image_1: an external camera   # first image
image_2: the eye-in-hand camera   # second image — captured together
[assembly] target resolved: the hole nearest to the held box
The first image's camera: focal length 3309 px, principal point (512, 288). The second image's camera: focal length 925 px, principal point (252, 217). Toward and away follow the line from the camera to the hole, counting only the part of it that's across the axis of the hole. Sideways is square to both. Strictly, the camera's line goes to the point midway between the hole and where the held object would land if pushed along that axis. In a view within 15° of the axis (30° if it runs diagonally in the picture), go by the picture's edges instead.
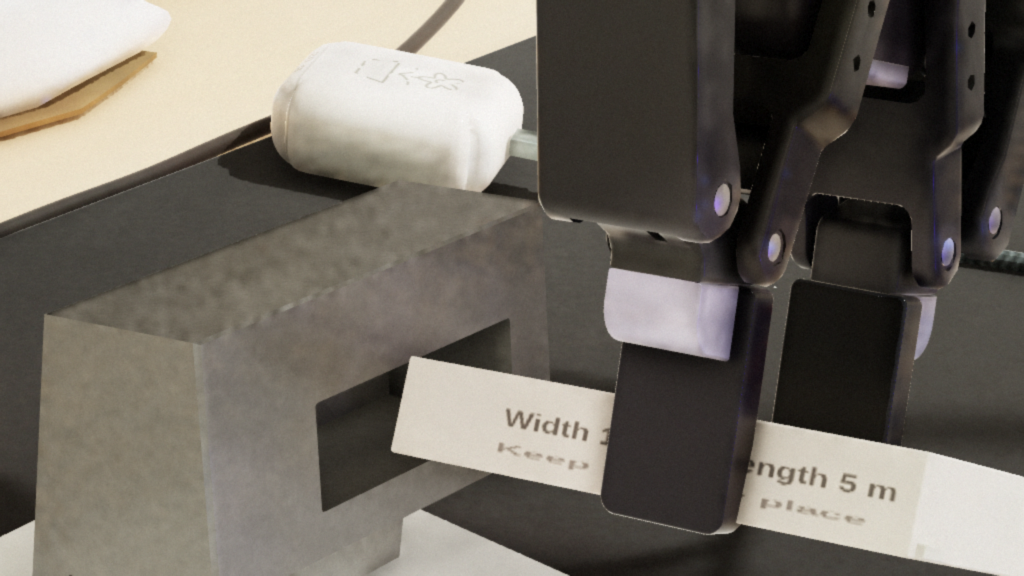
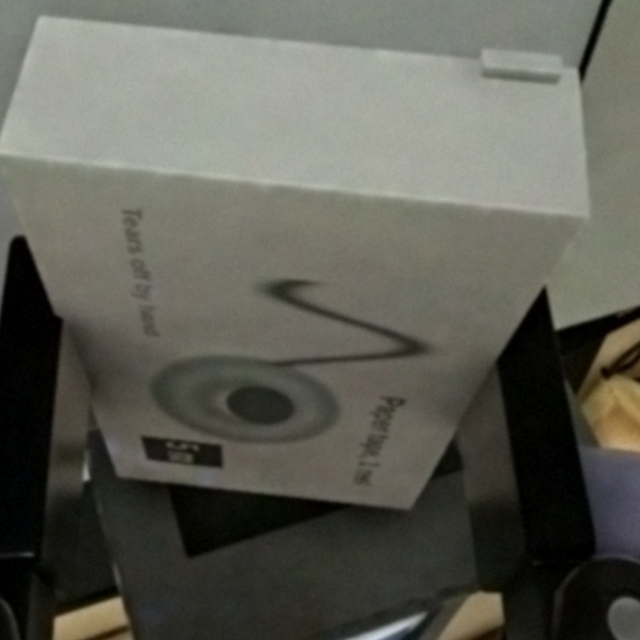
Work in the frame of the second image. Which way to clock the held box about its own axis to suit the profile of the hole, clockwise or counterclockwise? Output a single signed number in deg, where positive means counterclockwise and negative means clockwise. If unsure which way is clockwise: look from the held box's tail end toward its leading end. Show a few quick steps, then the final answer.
Across its leading end, its midline runs from (125, 432) to (411, 463)
Matched to the hole, that would run from (127, 492) to (400, 405)
So it's rolled about 24° clockwise
Answer: 24

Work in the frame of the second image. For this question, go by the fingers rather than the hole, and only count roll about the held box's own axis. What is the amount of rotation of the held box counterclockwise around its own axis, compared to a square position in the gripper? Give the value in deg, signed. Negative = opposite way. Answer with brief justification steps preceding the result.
Across its leading end, its midline runs from (125, 432) to (411, 463)
Square in the fingers, that would run from (123, 449) to (411, 446)
So it's rolled about 7° clockwise
Answer: -7
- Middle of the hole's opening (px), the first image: (418, 411)
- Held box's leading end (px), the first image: (478, 420)
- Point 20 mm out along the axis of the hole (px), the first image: (515, 431)
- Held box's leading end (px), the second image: (267, 447)
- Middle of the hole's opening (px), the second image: (313, 461)
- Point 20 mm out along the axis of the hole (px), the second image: (331, 424)
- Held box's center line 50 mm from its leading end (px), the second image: (280, 323)
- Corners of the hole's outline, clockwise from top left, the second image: (157, 453), (425, 374), (466, 468), (187, 559)
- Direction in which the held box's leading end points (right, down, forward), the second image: [-0.02, 0.52, 0.85]
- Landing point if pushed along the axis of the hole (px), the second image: (264, 458)
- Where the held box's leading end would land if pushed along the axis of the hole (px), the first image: (450, 414)

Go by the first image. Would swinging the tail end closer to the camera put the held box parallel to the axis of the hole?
Yes

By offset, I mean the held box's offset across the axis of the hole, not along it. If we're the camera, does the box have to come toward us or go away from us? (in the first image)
toward us

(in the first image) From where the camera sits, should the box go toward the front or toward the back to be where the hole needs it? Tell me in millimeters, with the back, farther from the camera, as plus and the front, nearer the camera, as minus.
-8.7 mm
